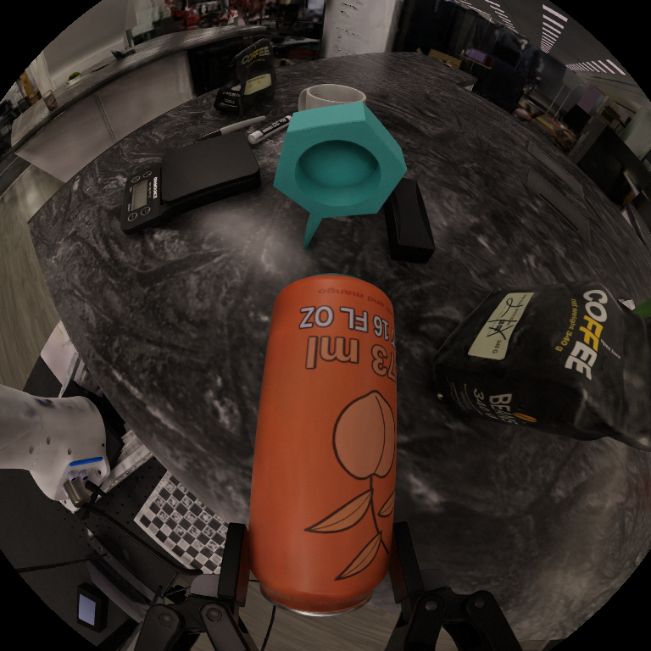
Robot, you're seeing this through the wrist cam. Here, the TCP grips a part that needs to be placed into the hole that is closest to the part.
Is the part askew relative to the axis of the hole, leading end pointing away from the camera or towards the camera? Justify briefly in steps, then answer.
If it were straight, the part would be seen about 63° from end-on
It's seen about 59° from end-on
Its rear end leans 63 - 59 = 4° towards the camera, so its leading end points away from the camera
Final answer: Away

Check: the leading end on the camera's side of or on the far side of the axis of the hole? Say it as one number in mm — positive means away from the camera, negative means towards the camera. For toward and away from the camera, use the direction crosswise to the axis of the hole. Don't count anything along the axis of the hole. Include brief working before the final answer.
Leading end at (334, 298), hole at (337, 176)
Gap along the axis ≈ 105.3 mm
Pushed straight in, it lands at (338, 182)
Its miss has a component of 5.9 px away from the camera
Scale that way ≈ 0.97 px/mm
Offset = 5.9 / 0.97 = 6.1 mm
Final answer: 6.1

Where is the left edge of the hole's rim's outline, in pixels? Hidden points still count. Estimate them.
(294, 175)

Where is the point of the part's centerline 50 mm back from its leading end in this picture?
(329, 385)

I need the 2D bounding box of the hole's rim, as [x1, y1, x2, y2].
[294, 140, 381, 206]

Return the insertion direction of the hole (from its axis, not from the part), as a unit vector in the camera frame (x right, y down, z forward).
[0.05, -0.93, 0.37]

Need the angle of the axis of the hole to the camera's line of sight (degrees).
37°

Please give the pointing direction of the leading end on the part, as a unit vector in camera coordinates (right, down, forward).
[0.06, -0.90, 0.43]

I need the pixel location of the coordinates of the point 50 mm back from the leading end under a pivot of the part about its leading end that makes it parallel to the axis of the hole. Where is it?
(330, 386)
